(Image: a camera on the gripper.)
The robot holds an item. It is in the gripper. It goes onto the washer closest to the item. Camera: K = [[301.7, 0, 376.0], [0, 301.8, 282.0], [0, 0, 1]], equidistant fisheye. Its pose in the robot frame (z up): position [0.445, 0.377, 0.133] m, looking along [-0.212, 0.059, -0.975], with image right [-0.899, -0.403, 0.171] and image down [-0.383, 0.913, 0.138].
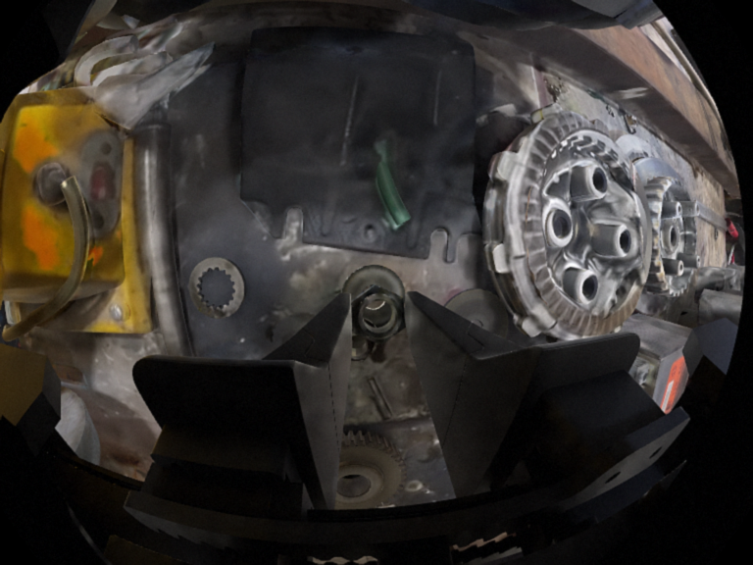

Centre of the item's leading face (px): [376, 312]
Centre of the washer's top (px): [373, 297]
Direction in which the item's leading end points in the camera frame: [-0.08, -0.06, 1.00]
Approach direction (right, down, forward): [-0.17, -0.14, 0.98]
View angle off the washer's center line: 14°
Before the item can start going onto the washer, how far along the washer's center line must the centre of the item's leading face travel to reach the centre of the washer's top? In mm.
Hard to tell from nearly end-on: about 7 to 22 mm. A look from the side would settle it.
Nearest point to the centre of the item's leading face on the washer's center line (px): [380, 304]
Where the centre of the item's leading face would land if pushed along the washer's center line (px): [370, 304]
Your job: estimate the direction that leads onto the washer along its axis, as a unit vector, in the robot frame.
[0.00, 0.00, -1.00]
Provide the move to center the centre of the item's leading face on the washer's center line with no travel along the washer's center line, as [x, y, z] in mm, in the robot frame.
[0.0, -3.5, 0.0]
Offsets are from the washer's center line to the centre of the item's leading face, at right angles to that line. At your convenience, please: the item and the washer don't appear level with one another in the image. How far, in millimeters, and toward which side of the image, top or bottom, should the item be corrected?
Toward the top, 3.2 mm
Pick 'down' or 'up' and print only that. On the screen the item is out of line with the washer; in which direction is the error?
down
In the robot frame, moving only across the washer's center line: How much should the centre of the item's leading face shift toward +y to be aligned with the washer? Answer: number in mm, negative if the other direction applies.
-3.5
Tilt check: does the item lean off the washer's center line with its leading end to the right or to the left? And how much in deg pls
Right, 5°
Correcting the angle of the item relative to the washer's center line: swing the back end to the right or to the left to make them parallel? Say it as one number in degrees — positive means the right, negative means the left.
5
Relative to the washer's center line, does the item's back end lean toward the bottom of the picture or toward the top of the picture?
Up
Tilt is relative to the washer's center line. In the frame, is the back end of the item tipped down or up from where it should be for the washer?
up
